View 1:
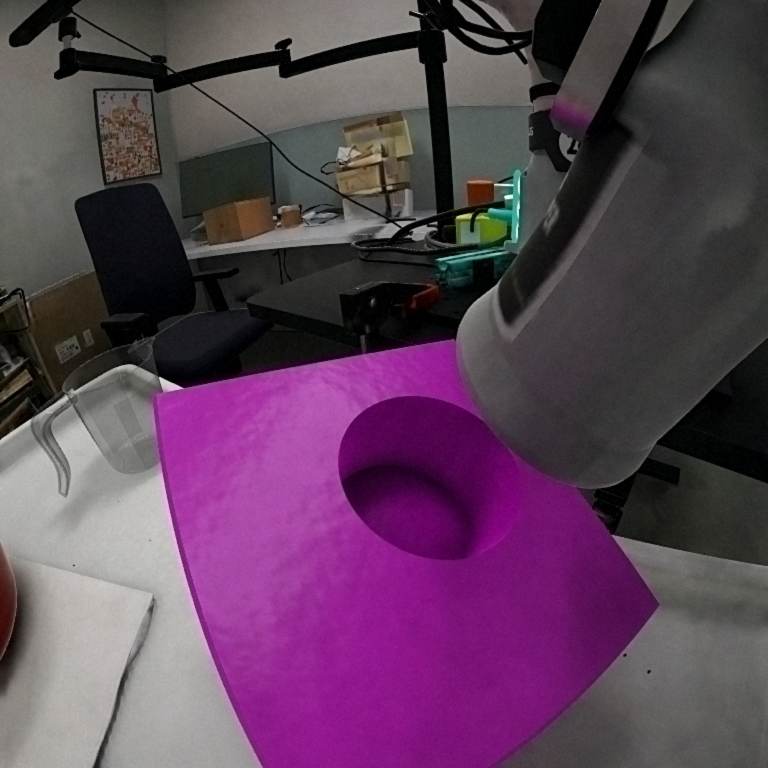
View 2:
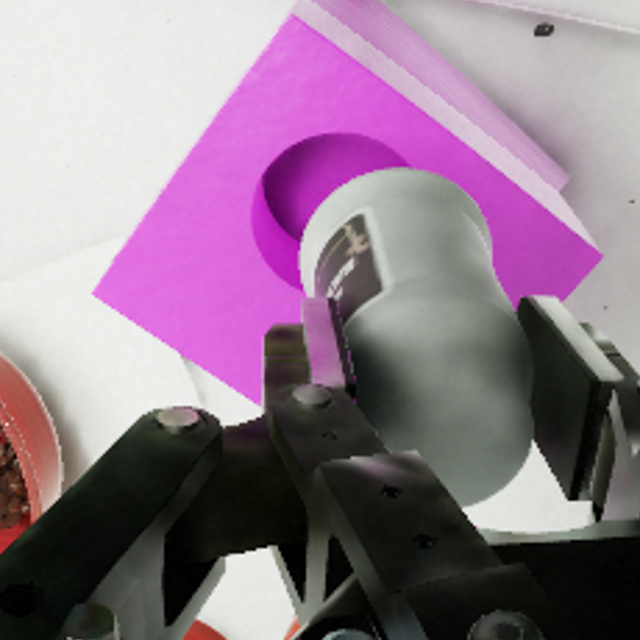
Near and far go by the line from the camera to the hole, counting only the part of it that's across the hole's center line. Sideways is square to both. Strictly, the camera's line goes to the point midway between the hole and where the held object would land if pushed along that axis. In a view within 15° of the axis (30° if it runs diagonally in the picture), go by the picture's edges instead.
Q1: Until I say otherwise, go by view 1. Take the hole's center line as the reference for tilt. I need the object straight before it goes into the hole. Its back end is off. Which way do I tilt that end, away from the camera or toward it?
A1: Away from the camera.

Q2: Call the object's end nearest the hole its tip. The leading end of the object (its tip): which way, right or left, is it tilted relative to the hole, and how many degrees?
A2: Left, 6°

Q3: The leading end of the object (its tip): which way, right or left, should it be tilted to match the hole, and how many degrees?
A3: Right, 6°

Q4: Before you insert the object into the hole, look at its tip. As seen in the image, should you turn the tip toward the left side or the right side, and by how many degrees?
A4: The right side, 6 degrees

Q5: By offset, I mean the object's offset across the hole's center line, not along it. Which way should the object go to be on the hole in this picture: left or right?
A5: left

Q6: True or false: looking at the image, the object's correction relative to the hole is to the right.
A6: False
